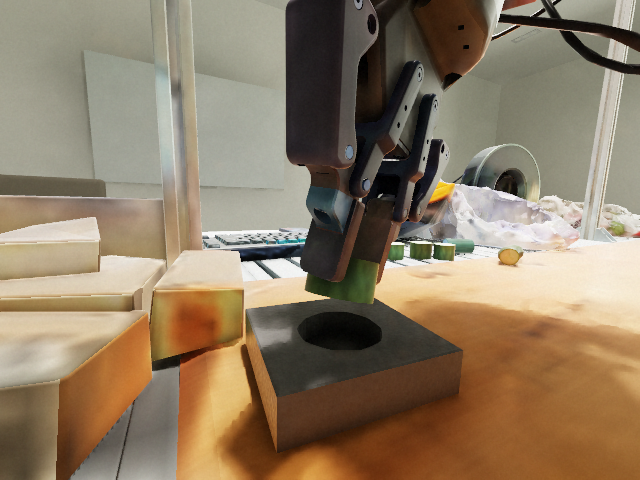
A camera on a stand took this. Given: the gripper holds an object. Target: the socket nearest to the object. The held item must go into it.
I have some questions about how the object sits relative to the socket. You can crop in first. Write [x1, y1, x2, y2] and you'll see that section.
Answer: [260, 240, 430, 410]
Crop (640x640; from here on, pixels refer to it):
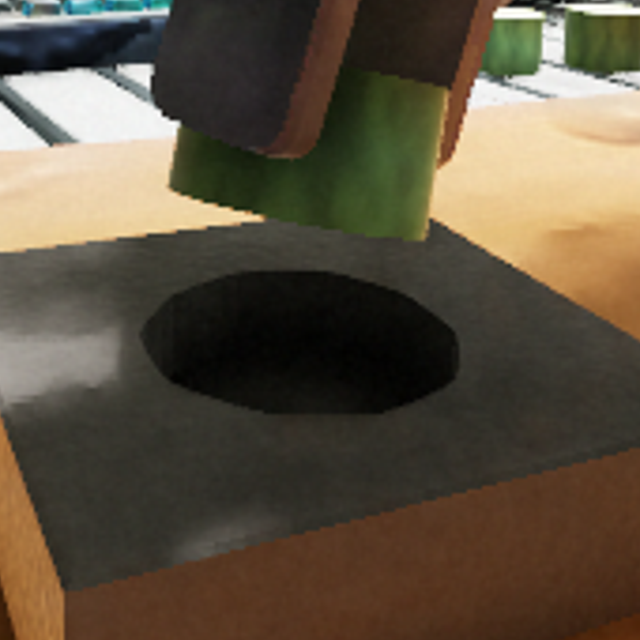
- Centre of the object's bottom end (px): (296, 210)
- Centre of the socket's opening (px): (300, 332)
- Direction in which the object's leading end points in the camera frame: [-0.18, 0.98, -0.10]
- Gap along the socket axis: 12 mm
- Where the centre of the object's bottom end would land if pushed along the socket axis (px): (293, 291)
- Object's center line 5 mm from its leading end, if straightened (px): (298, 175)
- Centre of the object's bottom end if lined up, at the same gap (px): (304, 244)
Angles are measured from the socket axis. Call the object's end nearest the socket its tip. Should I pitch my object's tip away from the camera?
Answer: Yes.
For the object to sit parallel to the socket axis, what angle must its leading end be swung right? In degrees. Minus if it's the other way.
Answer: +8
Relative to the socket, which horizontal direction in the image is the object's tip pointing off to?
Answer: Left
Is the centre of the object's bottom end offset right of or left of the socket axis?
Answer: Left
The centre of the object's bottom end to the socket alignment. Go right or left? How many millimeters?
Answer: 1 mm right
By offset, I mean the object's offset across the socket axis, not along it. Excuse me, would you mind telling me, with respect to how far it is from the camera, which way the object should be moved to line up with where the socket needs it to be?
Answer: Nearer the camera
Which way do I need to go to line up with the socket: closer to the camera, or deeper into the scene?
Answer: Closer to the camera.
